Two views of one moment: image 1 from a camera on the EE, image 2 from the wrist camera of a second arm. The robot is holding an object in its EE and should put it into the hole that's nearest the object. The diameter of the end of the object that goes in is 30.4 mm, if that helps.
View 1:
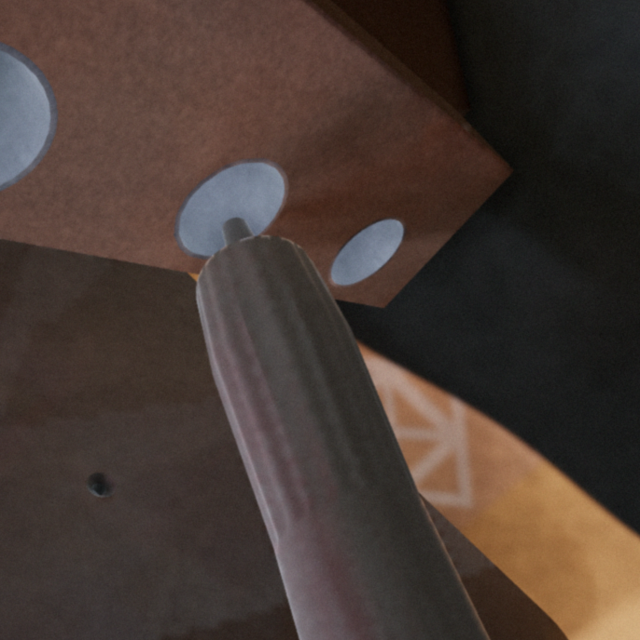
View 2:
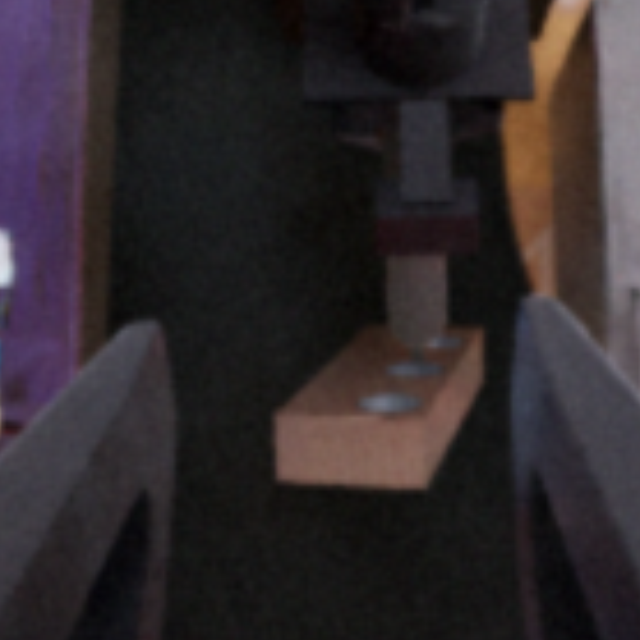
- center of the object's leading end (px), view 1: (235, 228)
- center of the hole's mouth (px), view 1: (233, 211)
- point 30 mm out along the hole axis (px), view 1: (295, 291)
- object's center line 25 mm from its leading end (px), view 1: (260, 293)
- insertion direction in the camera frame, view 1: [-0.59, -0.76, 0.28]
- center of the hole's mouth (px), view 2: (415, 369)
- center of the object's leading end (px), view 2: (417, 361)
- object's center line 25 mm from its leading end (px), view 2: (417, 324)
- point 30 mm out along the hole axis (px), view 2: (414, 319)
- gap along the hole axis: 5.2 mm
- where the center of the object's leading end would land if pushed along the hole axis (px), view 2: (417, 370)
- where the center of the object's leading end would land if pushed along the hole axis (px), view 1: (225, 215)

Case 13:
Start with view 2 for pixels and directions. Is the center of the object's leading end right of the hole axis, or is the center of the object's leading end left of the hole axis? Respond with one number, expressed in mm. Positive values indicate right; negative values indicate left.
1.5

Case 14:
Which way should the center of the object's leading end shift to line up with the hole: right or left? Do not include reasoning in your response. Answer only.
left

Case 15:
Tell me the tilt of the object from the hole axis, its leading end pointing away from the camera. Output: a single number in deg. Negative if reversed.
20

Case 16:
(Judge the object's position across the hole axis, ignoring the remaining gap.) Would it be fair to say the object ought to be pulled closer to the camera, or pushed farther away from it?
pushed

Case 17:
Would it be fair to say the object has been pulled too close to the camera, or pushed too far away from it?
pulled

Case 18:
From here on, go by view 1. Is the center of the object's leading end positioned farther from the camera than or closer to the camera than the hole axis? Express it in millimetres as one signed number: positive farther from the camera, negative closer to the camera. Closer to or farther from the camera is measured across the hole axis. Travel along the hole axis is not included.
-0.9

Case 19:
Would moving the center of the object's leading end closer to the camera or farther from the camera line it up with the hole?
farther

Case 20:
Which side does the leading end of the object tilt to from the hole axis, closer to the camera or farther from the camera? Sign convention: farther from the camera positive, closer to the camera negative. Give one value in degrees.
16

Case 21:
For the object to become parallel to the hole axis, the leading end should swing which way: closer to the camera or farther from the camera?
closer
